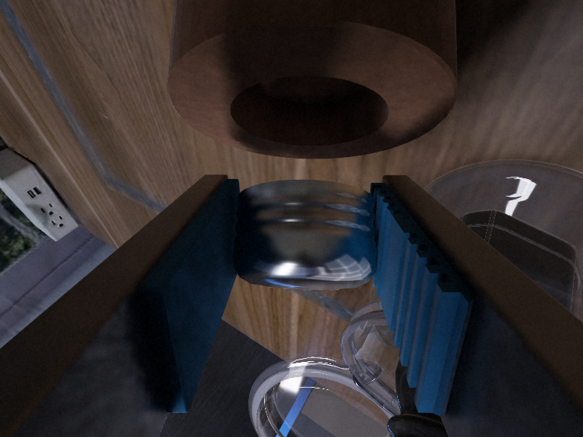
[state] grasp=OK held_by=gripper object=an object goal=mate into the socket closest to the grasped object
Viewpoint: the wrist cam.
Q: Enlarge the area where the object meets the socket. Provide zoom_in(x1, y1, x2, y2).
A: zoom_in(100, 50, 440, 390)
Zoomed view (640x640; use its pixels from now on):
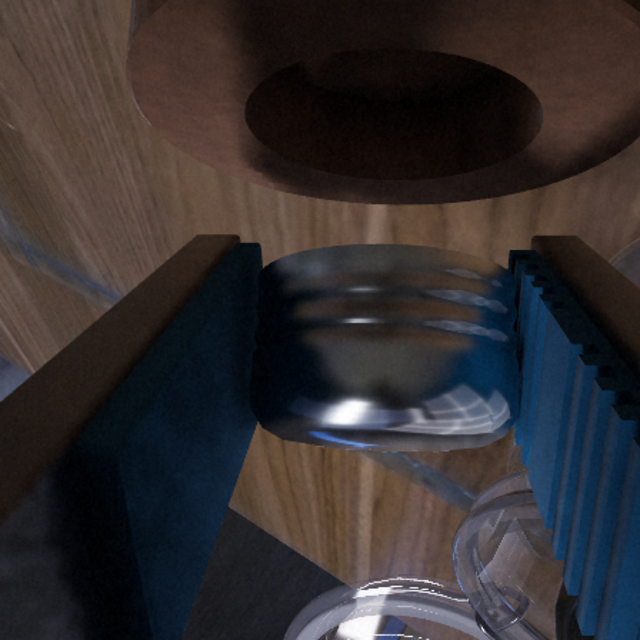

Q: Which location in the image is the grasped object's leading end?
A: [386, 288]

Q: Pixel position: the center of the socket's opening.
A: [392, 129]

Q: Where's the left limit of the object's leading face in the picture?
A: [260, 285]

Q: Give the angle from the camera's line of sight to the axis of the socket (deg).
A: 66°

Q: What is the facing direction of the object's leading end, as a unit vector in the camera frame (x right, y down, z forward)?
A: [0.04, -0.97, 0.23]

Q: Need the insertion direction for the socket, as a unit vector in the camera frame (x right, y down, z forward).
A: [0.04, -0.99, 0.12]

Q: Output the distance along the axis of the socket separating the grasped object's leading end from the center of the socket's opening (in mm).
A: 17.9 mm

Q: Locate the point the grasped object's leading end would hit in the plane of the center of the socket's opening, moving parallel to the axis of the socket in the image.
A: [390, 158]

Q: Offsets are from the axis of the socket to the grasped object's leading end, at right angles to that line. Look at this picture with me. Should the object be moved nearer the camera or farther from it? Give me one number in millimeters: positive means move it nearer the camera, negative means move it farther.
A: +9.1 mm

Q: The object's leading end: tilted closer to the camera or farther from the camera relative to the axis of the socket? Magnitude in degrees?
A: Farther, 6°

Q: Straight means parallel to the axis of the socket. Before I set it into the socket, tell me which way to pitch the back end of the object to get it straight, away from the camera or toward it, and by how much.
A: Away from the camera by 6°

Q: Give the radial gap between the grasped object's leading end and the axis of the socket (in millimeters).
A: 9.1 mm
